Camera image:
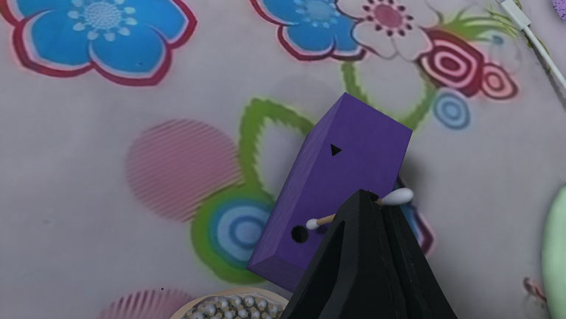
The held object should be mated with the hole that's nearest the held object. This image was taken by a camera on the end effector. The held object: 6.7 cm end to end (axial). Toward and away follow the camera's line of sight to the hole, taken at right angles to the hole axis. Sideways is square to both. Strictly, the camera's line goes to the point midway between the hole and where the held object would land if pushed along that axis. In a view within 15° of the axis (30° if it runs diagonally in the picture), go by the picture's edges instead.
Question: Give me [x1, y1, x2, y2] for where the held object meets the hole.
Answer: [260, 170, 360, 270]
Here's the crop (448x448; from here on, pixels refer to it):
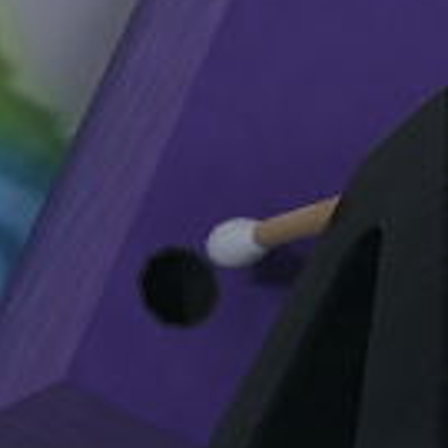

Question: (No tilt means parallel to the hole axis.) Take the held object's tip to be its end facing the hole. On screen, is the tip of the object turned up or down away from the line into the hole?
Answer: up

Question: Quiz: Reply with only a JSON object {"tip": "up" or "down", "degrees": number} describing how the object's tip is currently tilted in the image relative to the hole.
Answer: {"tip": "up", "degrees": 5}

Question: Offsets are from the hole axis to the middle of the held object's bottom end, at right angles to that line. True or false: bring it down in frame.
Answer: True

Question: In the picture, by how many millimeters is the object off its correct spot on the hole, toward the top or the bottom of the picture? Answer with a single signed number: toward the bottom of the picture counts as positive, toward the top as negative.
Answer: -1.2 mm

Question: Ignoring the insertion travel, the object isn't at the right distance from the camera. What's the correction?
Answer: Bring it closer to the camera.

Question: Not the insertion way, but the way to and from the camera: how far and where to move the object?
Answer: 2.1 mm closer to the camera
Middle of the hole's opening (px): (178, 287)
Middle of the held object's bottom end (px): (219, 248)
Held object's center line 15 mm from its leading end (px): (291, 227)
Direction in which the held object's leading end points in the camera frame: [-0.32, 0.25, 0.91]
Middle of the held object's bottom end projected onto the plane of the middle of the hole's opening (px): (190, 264)
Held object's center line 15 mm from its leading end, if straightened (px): (285, 212)
